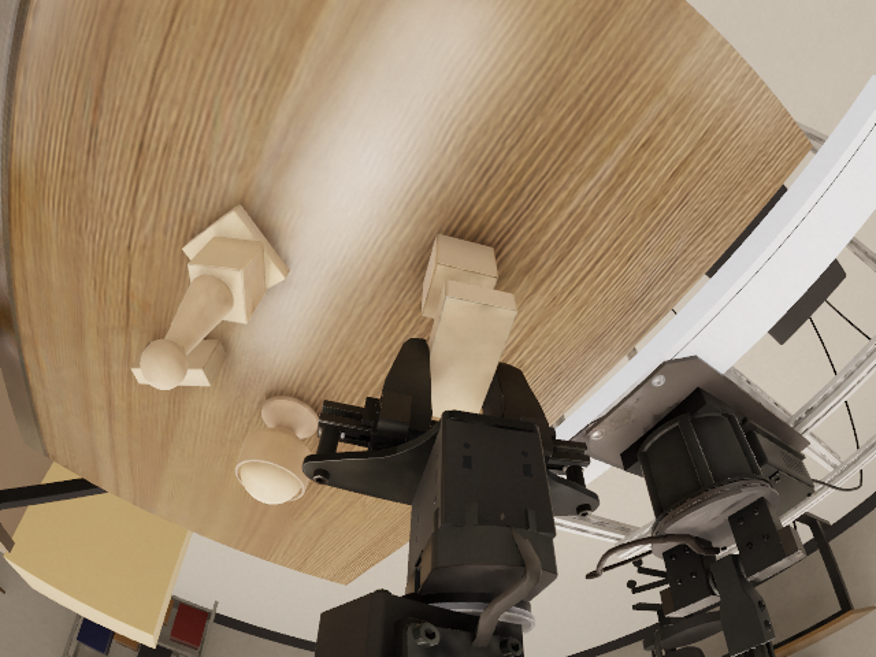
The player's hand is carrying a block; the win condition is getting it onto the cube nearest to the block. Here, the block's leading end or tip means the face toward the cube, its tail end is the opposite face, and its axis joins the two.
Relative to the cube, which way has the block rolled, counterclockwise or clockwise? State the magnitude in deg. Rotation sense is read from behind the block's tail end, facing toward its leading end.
Counterclockwise, 1 deg
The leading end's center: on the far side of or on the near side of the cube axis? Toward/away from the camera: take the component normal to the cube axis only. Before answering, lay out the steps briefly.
Leading end at (460, 347), cube at (459, 297)
Gap along the axis ≈ 24.1 mm
Pushed straight on, it lands at (460, 314)
Its miss has a component of 17.2 px to the far side
Scale that way ≈ 1.78 px/mm
Offset = 17.2 / 1.78 = 9.7 mm
So: Far side
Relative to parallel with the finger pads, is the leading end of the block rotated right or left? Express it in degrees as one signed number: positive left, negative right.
0
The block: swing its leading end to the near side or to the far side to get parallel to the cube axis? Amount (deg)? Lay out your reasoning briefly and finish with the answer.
Leading end at (460, 347)
10 mm back along its center line: (461, 361)
If it were straight, that would be at (461, 362)
The difference has a component of 1.5 px to the near side
At about 1.82 px/mm, that's 1.5 / 1.82 = 0.8 mm
Its tail end leans asin(0.8 / 10) = 5° that way, so its leading end points to the far side
So: Near side, 5 deg
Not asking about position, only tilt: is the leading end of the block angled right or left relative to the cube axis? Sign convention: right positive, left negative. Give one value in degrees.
-1
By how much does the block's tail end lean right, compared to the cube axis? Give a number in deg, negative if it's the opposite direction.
1
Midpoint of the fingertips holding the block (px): (456, 367)
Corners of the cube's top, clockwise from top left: (436, 261), (499, 277), (479, 329), (420, 316)
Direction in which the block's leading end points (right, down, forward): [0.01, -0.54, 0.84]
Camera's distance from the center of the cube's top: 20.9 cm
